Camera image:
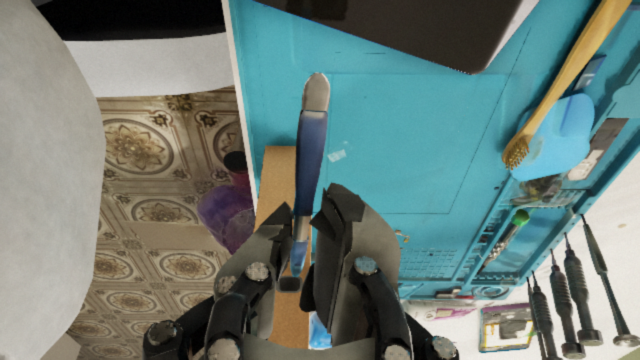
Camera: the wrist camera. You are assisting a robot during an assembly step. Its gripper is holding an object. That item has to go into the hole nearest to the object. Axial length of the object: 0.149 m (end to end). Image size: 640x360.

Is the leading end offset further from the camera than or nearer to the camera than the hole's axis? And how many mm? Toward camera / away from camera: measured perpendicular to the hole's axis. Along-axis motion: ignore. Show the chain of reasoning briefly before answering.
Leading end at [295, 275], hole at [289, 284]
Gap along the axis ≈ 7.3 mm
Pushed straight in, it lands at [295, 281]
Its miss has a component of 1.8 px further from the camera
Scale that way ≈ 1.56 px/mm
Offset = 1.8 / 1.56 = 1.2 mm
Final answer: further, 1.2 mm
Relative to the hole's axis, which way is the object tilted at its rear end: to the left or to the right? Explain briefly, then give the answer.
Leading end at [295, 275]
50 mm back along its center line: [300, 236]
If it were straight, that would be at [293, 225]
The difference has a component of 5.8 px to the right
At about 2.09 px/mm, that's 5.8 / 2.09 = 2.8 mm
Its rear end leans asin(2.8 / 50) = 3° that way, so its leading end points to the left
Final answer: right
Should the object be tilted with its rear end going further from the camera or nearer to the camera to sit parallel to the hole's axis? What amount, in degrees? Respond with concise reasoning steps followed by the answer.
If it were straight, the object would be seen about 28° from end-on
It's seen about 21° from end-on
Its rear end leans 28 - 21 = 7° nearer to the camera, so its leading end points further from the camera
Final answer: further, 7 degrees
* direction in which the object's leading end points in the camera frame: [-0.09, 0.57, 0.82]
